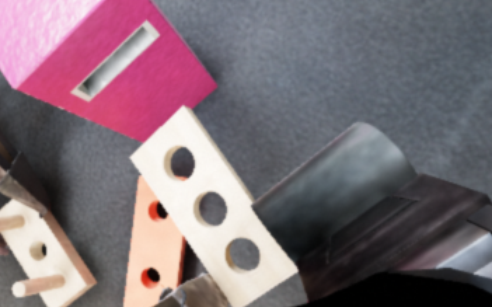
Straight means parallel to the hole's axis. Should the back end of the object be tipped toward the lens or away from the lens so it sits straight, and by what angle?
Toward the lens, 2°
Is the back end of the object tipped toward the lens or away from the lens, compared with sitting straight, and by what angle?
Away from the lens, 2°
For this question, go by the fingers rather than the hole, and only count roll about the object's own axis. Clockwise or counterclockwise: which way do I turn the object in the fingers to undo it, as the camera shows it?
clockwise
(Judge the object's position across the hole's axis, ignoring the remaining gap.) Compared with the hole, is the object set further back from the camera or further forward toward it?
Further back
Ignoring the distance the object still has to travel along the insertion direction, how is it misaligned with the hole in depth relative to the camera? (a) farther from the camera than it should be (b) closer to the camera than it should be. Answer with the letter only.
a
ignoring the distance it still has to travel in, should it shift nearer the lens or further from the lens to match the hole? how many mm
nearer the lens, 3.1 mm
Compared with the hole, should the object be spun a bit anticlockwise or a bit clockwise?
clockwise
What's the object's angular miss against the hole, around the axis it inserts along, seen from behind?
8 degrees counterclockwise
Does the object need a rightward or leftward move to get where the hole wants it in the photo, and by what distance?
Rightward, 1.7 mm
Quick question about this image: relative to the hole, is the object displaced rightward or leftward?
It's displaced leftward.
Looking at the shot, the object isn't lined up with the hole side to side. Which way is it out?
Left
